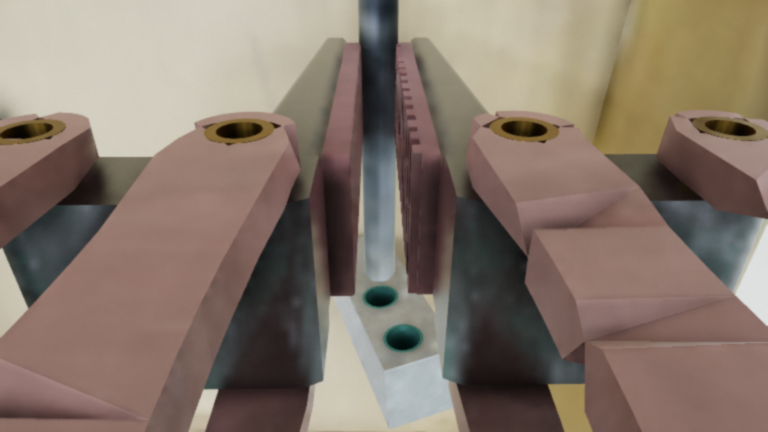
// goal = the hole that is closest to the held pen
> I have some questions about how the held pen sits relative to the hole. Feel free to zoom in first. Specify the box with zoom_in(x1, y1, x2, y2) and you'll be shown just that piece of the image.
zoom_in(290, 150, 490, 350)
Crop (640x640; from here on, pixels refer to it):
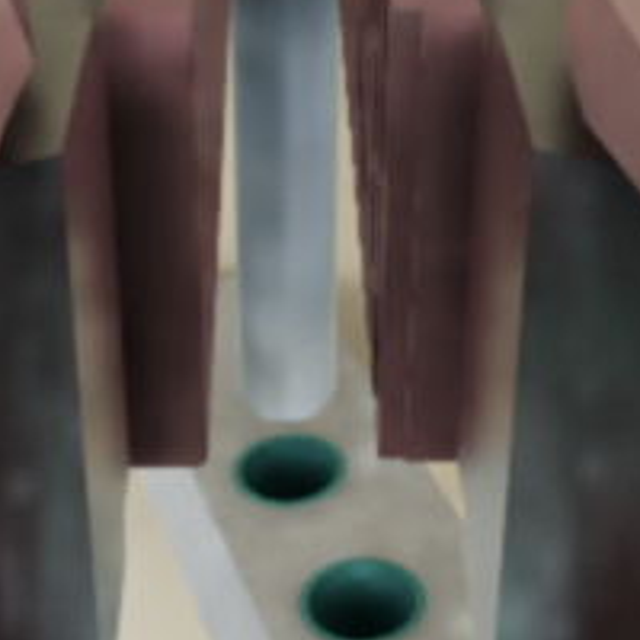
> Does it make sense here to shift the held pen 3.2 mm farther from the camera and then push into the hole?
Not yet. Tilt the held pen's rear end 3 deg left and 5 deg farther from the camera, pivoting on its leading end. Then make that move, and guide it straight in.
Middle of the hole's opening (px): (289, 469)
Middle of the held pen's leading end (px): (287, 396)
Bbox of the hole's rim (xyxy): [240, 438, 338, 501]
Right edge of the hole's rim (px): (338, 464)
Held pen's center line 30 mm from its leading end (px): (285, 79)
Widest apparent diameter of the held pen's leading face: 95 px
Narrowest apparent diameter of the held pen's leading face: 62 px
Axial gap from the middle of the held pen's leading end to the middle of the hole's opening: 10.1 mm
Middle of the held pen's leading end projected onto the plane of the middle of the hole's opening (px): (295, 492)
